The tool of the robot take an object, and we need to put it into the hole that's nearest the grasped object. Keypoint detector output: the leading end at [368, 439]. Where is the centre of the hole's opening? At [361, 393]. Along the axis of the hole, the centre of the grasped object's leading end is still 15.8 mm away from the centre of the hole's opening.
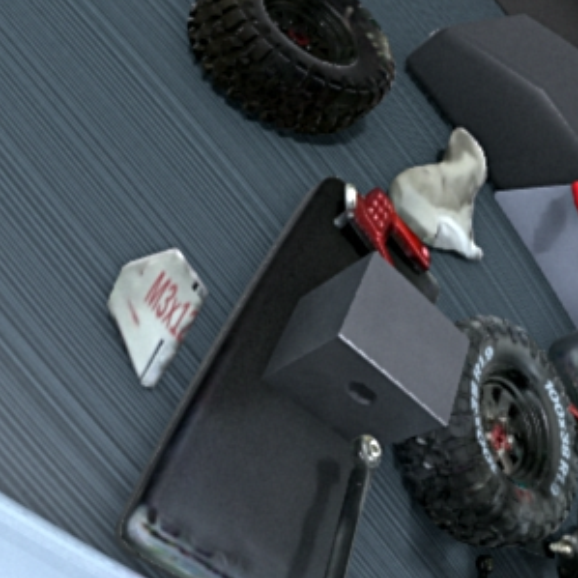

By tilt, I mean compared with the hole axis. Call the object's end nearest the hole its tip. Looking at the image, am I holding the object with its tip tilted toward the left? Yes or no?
Yes

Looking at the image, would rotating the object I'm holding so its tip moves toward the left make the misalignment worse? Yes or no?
Yes

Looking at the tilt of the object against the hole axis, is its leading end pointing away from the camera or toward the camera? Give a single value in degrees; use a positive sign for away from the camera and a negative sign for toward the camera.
7

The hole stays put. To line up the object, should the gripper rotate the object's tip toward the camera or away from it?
Rotate the tip 7° toward the camera.
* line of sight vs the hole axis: 55°
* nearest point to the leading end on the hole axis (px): [345, 435]

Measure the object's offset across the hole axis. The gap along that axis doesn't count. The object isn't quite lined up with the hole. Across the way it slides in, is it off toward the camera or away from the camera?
toward
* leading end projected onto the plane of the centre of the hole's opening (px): [382, 396]
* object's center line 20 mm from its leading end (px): [354, 496]
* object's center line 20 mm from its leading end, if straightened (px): [347, 498]

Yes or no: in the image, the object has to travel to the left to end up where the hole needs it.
Yes

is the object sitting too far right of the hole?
yes
